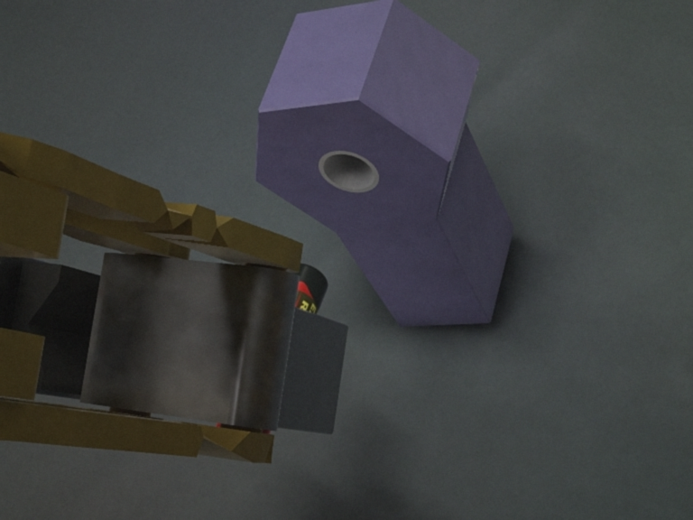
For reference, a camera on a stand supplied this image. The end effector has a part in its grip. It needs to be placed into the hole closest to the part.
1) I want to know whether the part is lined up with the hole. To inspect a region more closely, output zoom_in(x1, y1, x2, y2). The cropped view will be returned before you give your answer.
zoom_in(210, 90, 460, 340)
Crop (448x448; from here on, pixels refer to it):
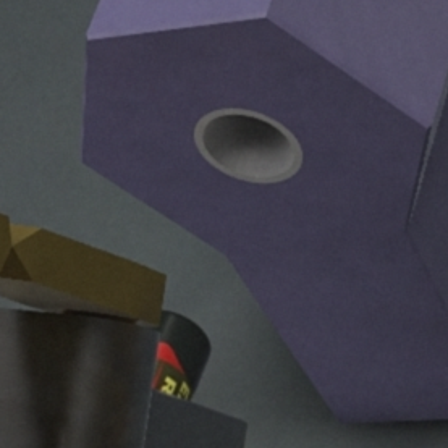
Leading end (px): (173, 330)
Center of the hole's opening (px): (248, 146)
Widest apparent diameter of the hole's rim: 95 px
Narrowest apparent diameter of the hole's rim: 58 px
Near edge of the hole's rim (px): (257, 118)
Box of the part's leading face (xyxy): [132, 301, 214, 359]
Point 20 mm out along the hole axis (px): (204, 274)
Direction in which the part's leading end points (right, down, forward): [0.29, -0.73, 0.63]
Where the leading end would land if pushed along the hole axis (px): (225, 179)
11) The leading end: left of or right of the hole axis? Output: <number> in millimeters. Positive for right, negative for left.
-1.3
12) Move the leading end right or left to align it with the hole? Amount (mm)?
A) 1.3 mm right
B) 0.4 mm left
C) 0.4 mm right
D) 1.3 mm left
A
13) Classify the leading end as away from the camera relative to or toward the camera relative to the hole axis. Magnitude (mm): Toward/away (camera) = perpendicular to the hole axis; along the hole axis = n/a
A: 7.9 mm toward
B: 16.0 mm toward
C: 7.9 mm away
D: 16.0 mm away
C
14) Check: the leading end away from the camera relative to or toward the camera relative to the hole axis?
Away
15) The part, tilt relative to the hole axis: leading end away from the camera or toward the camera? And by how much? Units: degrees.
Away, 4.5°
